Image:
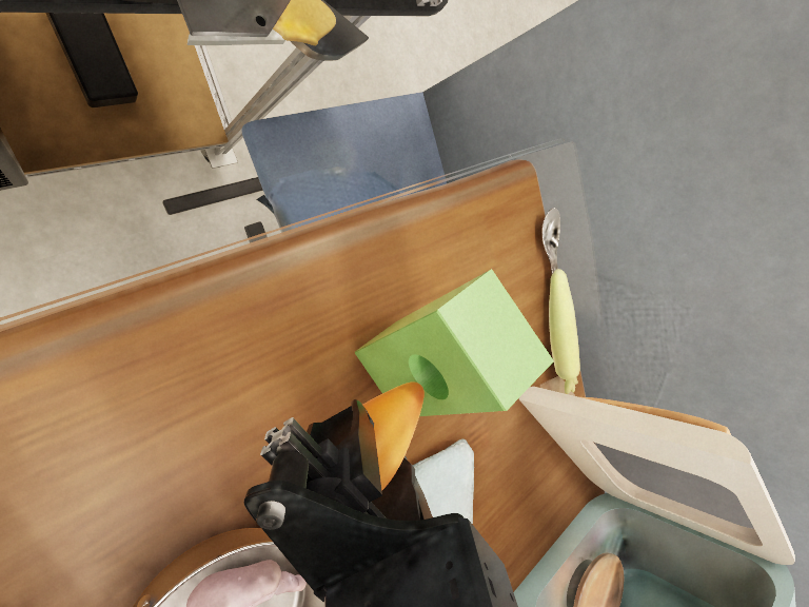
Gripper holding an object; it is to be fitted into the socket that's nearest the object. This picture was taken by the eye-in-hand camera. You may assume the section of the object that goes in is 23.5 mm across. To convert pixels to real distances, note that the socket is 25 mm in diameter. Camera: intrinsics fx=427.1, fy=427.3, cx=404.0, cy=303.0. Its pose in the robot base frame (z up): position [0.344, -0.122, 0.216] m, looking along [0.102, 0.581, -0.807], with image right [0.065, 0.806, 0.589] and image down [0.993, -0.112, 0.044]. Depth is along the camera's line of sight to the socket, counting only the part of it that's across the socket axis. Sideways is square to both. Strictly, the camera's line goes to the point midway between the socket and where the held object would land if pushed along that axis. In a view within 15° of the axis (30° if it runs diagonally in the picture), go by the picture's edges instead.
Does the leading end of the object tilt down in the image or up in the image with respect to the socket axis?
up
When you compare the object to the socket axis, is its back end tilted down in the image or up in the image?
down
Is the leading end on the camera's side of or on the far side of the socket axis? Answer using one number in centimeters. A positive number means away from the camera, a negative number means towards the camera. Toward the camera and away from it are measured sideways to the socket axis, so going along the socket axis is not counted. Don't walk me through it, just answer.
0.30
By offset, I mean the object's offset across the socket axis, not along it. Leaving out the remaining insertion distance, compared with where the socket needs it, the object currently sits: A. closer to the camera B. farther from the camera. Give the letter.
B
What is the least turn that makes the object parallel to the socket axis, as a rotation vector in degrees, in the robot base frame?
[4, 2, -7]
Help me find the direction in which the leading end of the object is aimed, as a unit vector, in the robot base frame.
[-0.50, 0.86, -0.07]
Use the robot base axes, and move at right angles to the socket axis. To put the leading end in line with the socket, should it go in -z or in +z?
+z
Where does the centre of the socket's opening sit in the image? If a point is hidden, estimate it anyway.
(427, 377)
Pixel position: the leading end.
(420, 385)
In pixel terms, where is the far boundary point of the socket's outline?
(419, 384)
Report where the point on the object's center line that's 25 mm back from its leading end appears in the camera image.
(385, 425)
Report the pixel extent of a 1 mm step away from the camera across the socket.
1.0
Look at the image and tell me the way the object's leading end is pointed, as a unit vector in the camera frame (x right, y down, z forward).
[0.62, -0.60, 0.51]
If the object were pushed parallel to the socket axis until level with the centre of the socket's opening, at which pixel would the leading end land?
(426, 379)
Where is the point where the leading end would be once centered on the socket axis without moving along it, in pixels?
(421, 382)
